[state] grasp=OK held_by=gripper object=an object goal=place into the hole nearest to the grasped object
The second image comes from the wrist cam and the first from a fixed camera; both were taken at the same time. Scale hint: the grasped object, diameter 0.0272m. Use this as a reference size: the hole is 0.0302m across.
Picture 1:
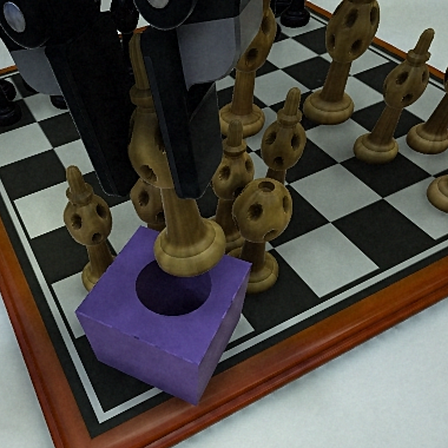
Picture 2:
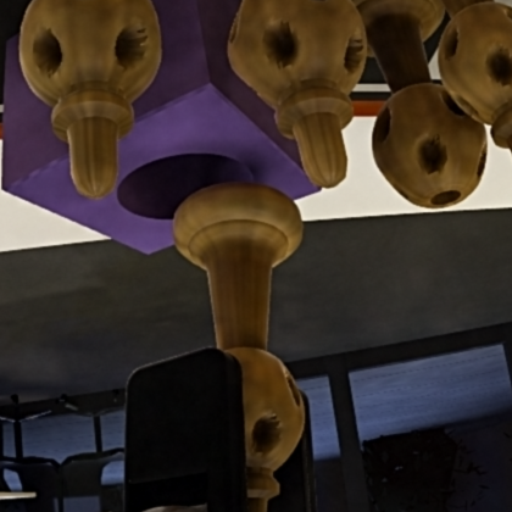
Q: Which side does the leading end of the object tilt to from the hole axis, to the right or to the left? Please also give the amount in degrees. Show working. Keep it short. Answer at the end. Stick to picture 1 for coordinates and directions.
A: Leading end at (190, 252)
50 mm back along its center line: (158, 117)
If it were straight, that would be at (191, 118)
The difference has a component of 33.5 px to the left
At about 3.74 px/mm, that's 33.5 / 3.74 = 9.0 mm
Its tail end leans asin(9.0 / 50) = 10° that way, so its leading end points to the right
So: right, 10°
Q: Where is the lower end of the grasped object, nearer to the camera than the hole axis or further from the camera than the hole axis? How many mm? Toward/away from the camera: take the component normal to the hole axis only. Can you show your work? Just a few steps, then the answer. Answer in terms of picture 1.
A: Picture 1: leading end at (190, 252), hole at (173, 284)
Picture 2: leading end at (237, 217), hole at (185, 189)
Let g be the gap along the axis, d the offset away from picture 1's camera, and s the offset to the right in picture 1
s ≈ 7.2 mm
In picture 1 it looks 11.7 mm out along the axis: 0.62 g + 0.78 d - 0.03 s = 11.7
In picture 2 it looks 7.4 mm out along the axis: 0.88 g - 0.39 d + 0.26 s = 7.4
Solving: g = 9.7 mm, d = 7.6 mm
So: further, 7.6 mm
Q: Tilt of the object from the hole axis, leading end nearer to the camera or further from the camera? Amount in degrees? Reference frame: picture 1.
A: nearer, 4°
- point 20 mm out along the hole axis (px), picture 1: (171, 248)
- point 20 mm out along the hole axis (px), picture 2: (196, 273)
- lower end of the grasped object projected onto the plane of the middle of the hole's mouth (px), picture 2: (230, 178)
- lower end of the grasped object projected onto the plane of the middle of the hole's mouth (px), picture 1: (190, 268)
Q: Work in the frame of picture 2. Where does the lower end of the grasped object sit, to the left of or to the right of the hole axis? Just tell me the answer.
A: right
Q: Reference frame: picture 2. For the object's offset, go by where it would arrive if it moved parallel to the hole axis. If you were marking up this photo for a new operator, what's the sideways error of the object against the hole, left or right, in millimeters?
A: Right, 10.2 mm
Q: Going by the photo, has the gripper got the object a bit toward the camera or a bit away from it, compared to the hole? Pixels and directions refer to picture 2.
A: A bit toward the camera, 2.0 mm.
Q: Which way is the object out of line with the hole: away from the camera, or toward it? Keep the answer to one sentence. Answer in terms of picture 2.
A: It is out of line toward the camera.
